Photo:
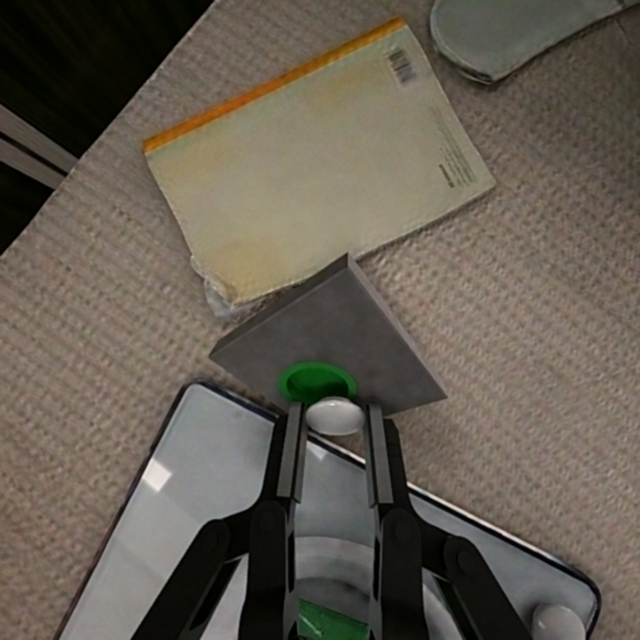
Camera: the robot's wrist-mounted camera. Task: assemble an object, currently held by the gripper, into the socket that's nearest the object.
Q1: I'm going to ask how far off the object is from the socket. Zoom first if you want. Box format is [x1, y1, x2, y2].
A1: [260, 330, 410, 480]
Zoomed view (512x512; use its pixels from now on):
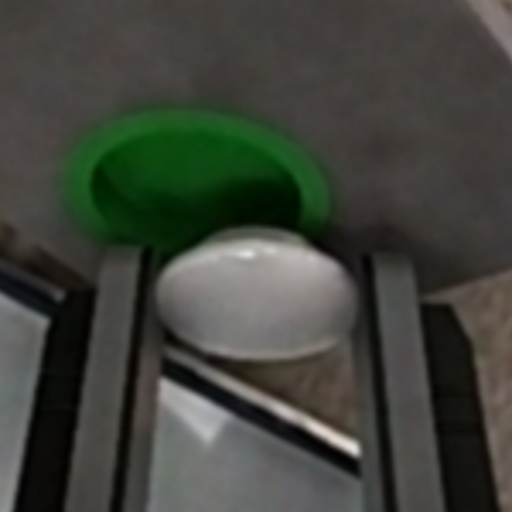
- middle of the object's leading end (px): (257, 264)
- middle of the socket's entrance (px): (195, 199)
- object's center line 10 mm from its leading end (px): (256, 329)
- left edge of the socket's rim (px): (90, 189)
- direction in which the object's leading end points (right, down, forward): [0.06, -0.63, 0.78]
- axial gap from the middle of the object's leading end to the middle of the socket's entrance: 3 mm
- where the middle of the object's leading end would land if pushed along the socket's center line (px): (257, 247)
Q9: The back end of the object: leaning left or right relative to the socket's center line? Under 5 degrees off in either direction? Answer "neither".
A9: neither
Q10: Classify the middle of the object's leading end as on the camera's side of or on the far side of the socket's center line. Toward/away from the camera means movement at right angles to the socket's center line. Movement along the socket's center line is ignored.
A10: far side
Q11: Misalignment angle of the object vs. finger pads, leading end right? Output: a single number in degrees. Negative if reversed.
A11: 0
